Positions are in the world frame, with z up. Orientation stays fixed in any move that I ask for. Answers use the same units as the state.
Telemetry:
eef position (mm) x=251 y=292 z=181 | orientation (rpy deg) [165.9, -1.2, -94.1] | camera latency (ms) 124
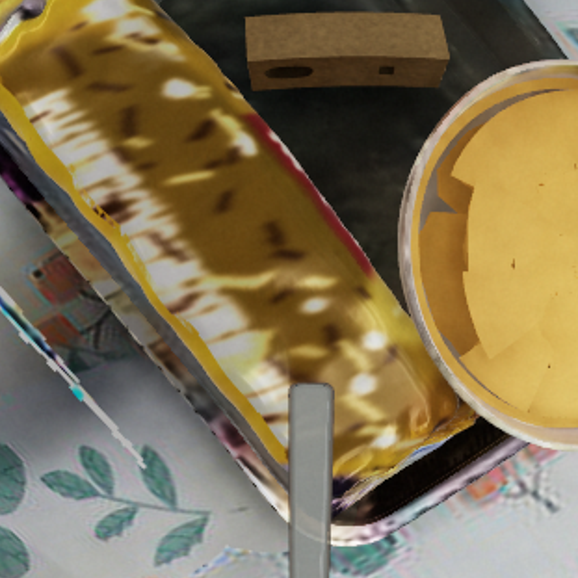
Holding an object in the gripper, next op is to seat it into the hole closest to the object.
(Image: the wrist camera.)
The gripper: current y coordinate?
292 mm
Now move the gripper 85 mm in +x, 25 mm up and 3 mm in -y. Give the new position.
x=336 y=289 z=206
